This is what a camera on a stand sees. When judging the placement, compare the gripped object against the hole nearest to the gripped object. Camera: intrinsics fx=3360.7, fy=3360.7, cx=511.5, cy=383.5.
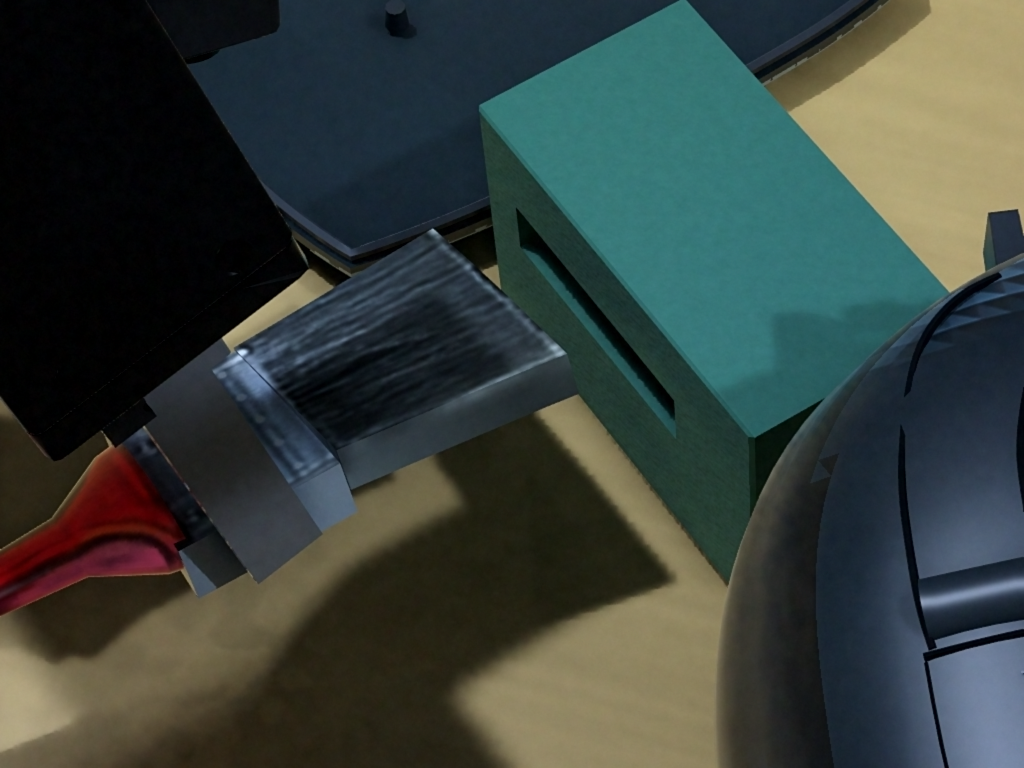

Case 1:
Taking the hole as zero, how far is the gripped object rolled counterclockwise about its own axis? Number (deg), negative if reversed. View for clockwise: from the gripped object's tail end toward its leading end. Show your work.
Across its leading end, its midline runs from (499, 287) to (512, 327)
Matched to the hole, that would run from (503, 292) to (508, 323)
So it's rolled about 18° counterclockwise
So: 18
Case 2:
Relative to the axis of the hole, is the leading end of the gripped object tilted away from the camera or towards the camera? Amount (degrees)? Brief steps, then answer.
If it were straight, the gripped object would be seen about 75° from end-on
It's seen about 76° from end-on
Its tail end leans 76 - 75 = 1° away from the camera, so its leading end points towards the camera
So: 1° towards
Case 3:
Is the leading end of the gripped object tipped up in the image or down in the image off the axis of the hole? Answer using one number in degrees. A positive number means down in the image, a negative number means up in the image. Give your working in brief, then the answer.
Leading end at (505, 307)
50 mm back along its center line: (253, 447)
If it were straight, that would be at (253, 445)
The difference has a component of 2.7 px down in the image
At about 5.95 px/mm, that's 2.7 / 5.95 = 0.5 mm
Its tail end leans asin(0.5 / 50) = 1° that way, so its leading end points up in the image
So: -1
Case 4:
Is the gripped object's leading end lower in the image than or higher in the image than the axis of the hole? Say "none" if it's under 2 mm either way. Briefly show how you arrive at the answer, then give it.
Leading end at (505, 307), hole at (594, 320)
Gap along the axis ≈ 13.7 mm
Pushed straight in, it lands at (572, 271)
Its miss has a component of 53.8 px up in the image
Scale that way ≈ 5.78 px/mm
Offset = 53.8 / 5.78 = 9.3 mm
So: Higher
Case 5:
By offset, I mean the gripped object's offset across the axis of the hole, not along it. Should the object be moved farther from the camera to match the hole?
Yes
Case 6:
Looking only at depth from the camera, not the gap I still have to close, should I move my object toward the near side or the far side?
Toward the far side.
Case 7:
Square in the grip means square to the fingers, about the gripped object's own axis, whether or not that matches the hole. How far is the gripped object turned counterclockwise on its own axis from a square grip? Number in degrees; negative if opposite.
4
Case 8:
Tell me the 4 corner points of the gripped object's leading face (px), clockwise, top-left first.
(435, 226), (567, 352), (580, 393), (448, 266)
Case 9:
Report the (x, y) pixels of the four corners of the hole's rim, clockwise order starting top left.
(515, 205), (674, 399), (676, 439), (520, 246)
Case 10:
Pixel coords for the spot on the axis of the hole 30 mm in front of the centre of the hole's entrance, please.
(447, 401)
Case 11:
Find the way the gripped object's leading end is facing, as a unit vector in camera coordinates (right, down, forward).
[0.85, -0.48, 0.24]
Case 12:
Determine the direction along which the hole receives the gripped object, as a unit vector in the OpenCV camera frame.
[0.85, -0.47, 0.25]
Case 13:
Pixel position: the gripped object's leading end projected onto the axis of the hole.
(528, 357)
